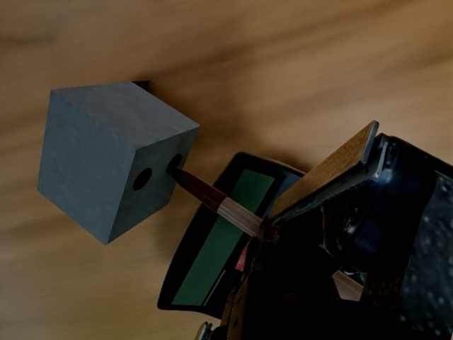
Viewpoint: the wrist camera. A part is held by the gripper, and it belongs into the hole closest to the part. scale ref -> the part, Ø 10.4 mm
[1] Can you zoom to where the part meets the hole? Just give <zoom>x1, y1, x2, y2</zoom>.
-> <zoom>120, 130, 220, 230</zoom>
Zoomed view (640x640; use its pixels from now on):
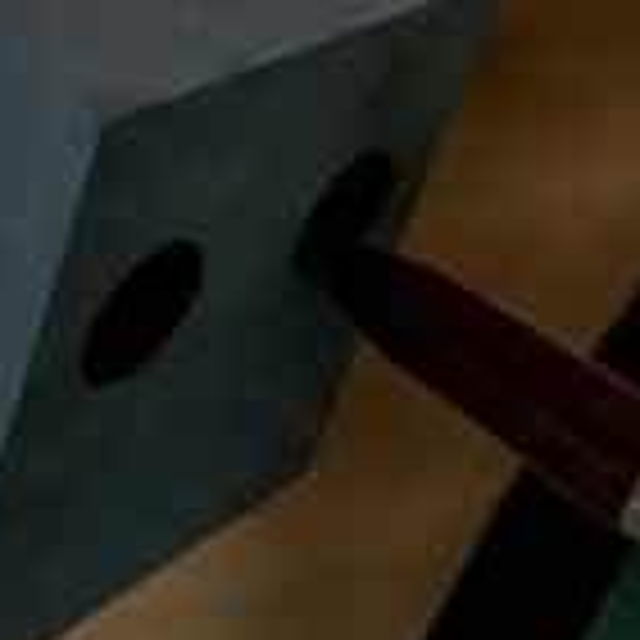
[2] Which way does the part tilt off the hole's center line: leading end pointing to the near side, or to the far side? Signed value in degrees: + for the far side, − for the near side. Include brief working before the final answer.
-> If it were straight, the part would be seen about 69° from end-on
It's seen about 66° from end-on
Its back end leans 69 - 66 = 3° to the near side, so its leading end points to the far side
Answer: 3
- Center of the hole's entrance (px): x=343, y=214
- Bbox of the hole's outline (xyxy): [292, 148, 392, 279]
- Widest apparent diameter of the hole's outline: 153 px
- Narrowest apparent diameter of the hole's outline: 56 px
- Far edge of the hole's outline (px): x=365, y=230
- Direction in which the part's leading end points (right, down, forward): [-0.81, -0.52, 0.27]
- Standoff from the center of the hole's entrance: 0.8 mm
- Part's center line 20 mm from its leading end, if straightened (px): x=515, y=385
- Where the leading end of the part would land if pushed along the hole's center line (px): x=317, y=249
